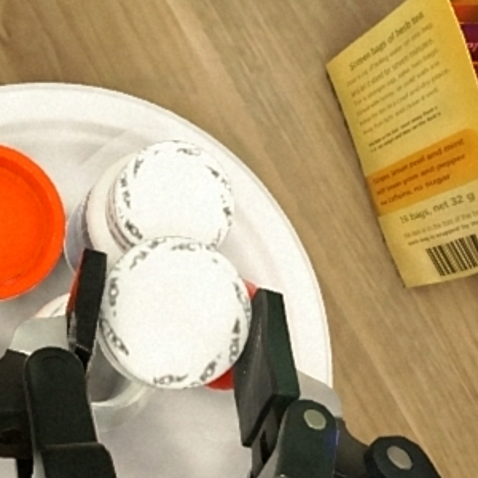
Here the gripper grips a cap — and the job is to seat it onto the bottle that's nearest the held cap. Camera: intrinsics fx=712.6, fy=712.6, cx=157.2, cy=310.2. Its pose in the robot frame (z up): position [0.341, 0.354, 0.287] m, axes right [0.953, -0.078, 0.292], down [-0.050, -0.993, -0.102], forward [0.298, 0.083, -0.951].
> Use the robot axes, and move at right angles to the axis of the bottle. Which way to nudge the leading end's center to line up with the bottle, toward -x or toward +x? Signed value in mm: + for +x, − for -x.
-12.2
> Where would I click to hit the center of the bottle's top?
(107, 358)
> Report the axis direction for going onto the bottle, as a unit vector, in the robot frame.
[0.00, 0.00, -1.00]
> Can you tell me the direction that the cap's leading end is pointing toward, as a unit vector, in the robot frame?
[0.10, -0.04, -0.99]
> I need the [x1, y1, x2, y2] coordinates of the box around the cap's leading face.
[94, 252, 230, 389]
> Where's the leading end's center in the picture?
(163, 319)
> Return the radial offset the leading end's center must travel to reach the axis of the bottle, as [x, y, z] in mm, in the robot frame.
[-12.2, -8.9, 0.0]
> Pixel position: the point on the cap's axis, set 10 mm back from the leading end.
(171, 315)
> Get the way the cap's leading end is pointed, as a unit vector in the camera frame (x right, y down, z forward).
[-0.19, 0.13, 0.97]
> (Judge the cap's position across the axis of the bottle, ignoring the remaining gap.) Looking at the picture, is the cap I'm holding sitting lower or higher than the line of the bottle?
higher
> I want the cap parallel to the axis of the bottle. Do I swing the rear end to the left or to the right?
right
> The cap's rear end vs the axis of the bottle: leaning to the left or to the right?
left
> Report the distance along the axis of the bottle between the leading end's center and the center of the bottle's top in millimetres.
Unclear from nearly end-on: about 15 to 37 mm. A side view would settle it.
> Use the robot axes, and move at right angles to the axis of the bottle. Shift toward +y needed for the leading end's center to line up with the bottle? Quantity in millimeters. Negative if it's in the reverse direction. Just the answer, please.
-8.9
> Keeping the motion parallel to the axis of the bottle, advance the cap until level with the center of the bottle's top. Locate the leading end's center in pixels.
(144, 325)
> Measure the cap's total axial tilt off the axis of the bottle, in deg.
6°
